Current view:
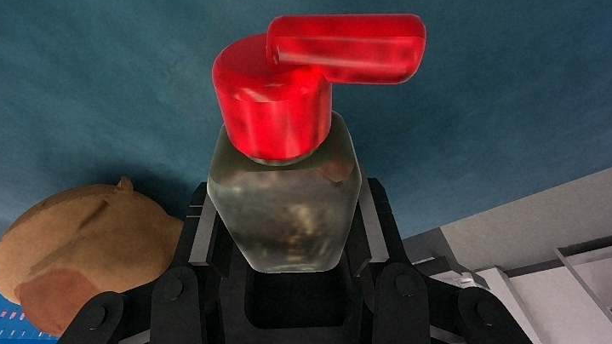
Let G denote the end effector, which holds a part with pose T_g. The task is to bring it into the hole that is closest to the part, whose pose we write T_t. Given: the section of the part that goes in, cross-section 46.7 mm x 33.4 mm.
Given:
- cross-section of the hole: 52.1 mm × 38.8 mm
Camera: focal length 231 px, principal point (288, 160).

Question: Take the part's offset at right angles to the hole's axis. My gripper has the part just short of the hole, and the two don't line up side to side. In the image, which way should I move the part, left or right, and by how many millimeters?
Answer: Right, 3.4 mm

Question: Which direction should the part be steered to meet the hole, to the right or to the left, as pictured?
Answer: It should be steered to the right.

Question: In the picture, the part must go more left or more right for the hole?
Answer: More right

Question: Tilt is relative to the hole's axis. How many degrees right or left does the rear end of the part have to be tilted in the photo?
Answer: 3.5° right.

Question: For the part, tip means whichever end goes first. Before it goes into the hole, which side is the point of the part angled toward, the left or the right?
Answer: It's angled toward the right.

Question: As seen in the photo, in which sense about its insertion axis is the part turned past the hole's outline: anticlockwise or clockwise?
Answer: clockwise

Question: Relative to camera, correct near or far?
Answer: Near

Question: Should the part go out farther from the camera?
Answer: No

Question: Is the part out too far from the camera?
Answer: Yes
